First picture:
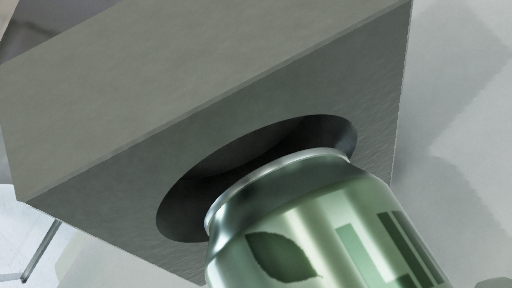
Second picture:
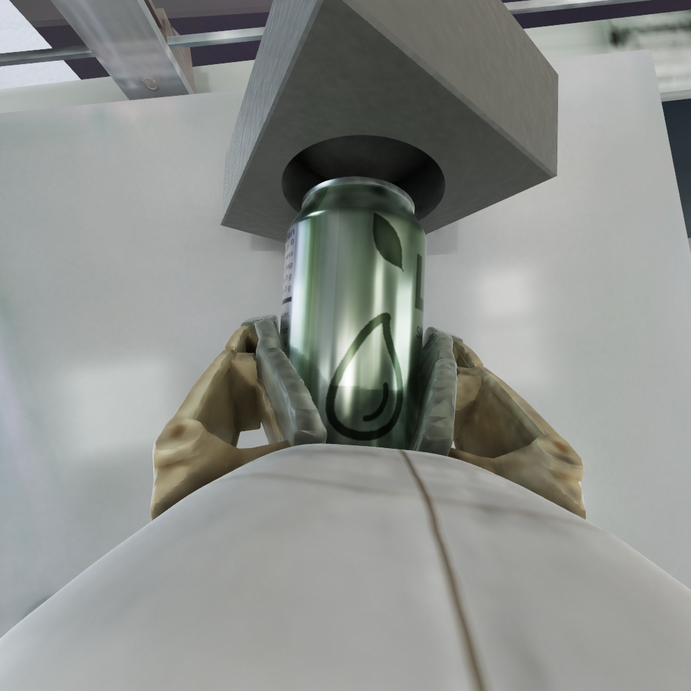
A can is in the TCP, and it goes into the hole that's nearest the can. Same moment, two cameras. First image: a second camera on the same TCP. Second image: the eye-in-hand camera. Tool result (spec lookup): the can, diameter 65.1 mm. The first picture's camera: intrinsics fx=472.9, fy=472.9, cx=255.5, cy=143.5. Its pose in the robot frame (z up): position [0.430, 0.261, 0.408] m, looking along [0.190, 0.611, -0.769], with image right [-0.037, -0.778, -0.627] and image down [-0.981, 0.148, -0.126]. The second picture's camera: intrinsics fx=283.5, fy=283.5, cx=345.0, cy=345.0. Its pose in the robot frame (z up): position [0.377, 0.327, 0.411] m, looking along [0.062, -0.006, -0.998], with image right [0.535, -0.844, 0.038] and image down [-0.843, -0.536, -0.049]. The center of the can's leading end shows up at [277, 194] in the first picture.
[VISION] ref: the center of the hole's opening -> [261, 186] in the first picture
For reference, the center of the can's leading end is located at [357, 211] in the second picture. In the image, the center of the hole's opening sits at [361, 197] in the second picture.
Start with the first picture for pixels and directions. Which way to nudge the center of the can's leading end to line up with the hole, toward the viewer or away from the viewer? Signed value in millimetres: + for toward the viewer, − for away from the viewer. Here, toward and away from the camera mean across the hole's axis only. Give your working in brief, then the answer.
The first picture: leading end at [277, 194], hole at [261, 186]
The second picture: leading end at [357, 211], hole at [361, 197]
Let g be the gap along the axis, d the offset away from the first picture's camera, and s the offset to the right in the first picture
s ≈ 3.3 mm
In the first picture it looks 4.9 mm out along the axis: 0.92 g + 0.39 d = 4.9
In the second picture it looks -1.7 mm across the axis (right is positive): -0.57 d + 0.82 s = -1.7
Solving: g = 2.0 mm, d = 7.7 mm
=> +7.7
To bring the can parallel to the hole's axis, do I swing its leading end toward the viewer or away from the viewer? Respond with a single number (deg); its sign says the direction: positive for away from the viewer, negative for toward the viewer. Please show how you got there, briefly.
Leading end at [277, 194]
30 mm back along its center line: [319, 275]
If it were straight, that would be at [319, 275]
The difference has a component of 0.1 px away from the viewer
At about 0.63 px/mm, that's 0.1 / 0.63 = 0.2 mm
Its rear end leans asin(0.2 / 30) = 0° that way
=> 0
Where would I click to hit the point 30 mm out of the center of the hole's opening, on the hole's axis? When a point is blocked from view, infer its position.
[303, 269]
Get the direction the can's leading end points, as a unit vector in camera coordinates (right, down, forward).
[-0.41, -0.78, 0.46]
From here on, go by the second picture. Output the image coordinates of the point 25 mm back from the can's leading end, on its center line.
[354, 262]
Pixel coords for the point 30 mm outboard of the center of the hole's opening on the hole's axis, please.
[358, 262]
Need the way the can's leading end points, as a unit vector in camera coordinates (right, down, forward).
[0.05, -1.00, 0.05]
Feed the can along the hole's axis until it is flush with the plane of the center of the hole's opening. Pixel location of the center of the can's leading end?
[357, 207]
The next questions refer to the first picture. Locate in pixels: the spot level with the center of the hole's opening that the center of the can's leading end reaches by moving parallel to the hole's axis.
[274, 189]
